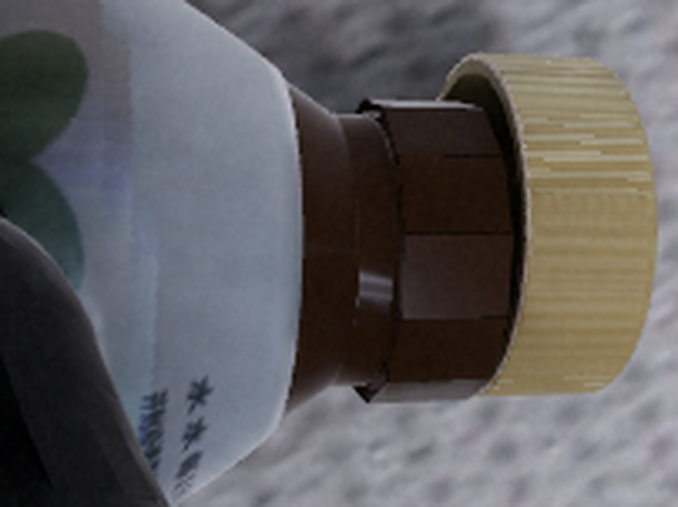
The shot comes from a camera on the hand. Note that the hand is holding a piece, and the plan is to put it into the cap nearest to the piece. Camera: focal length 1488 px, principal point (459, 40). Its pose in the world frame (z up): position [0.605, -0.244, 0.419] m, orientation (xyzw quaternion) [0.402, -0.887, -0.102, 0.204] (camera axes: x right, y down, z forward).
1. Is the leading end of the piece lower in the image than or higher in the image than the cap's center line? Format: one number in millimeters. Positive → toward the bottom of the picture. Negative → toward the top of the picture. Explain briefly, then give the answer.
Leading end at (463, 248), cap at (467, 222)
Gap along the axis ≈ 1.1 mm
Pushed straight in, it lands at (472, 248)
Its miss has a component of 26.0 px toward the bottom of the picture
Scale that way ≈ 9.04 px/mm
Offset = 26.0 / 9.04 = 2.9 mm
Final answer: +2.9
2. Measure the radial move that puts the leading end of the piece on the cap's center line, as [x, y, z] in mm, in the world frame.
[1.1, -1.2, -3.1]
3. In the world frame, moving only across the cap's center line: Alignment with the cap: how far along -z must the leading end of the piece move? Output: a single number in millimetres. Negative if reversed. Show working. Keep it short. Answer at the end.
Move toward the bottom of the picture ≈ -2.9 mm, along [-0.61, 0.65, 0.46]
Move to the far side ≈ 2.0 mm, along [-0.31, 0.34, -0.89]
z: -2.9 × 0.46 + 2.0 × -0.89 = -3.1 mm
Final answer: +3.1
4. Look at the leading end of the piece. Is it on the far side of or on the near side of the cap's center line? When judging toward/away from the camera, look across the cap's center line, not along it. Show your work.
Leading end at (463, 248), cap at (467, 222)
Gap along the axis ≈ 1.1 mm
Pushed straight in, it lands at (472, 248)
Its miss has a component of 5.7 px to the near side
Scale that way ≈ 2.9 px/mm
Offset = 5.7 / 2.9 = 2.0 mm
Final answer: near side
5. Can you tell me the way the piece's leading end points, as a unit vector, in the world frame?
[-0.73, -0.68, 0.01]
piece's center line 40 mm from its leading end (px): (91, 248)
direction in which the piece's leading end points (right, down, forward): [0.95, 0.04, 0.30]
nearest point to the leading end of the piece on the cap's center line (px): (457, 222)
